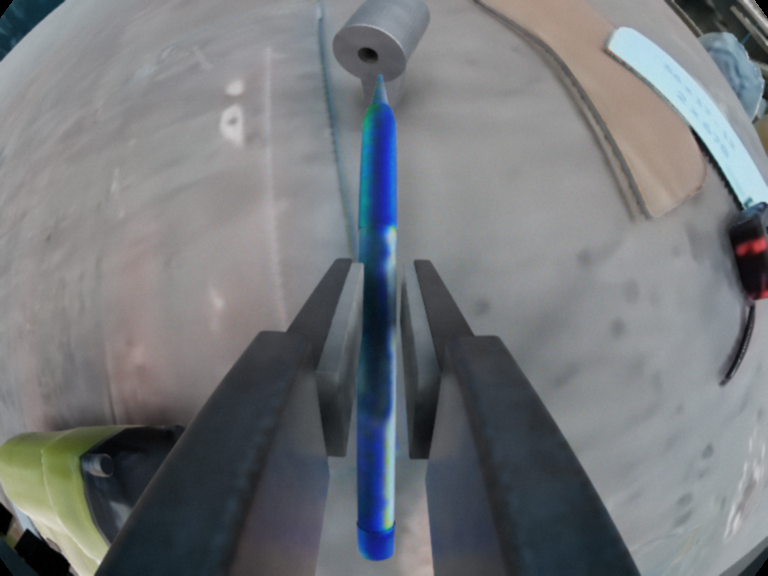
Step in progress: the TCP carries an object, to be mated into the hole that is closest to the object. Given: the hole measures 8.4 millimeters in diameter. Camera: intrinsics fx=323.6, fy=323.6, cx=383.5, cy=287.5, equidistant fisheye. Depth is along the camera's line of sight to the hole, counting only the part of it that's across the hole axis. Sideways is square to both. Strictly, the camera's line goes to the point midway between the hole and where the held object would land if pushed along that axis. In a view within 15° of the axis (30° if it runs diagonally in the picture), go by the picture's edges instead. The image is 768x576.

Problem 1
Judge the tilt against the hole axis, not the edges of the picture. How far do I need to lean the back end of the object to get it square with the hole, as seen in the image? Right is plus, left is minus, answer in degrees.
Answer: -18°
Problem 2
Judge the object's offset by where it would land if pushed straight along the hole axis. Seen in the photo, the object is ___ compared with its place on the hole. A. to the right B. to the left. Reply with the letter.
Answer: A
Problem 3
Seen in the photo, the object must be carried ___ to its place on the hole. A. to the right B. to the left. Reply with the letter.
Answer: B
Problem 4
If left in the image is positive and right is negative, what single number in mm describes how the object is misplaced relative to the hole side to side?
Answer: -8.0 mm
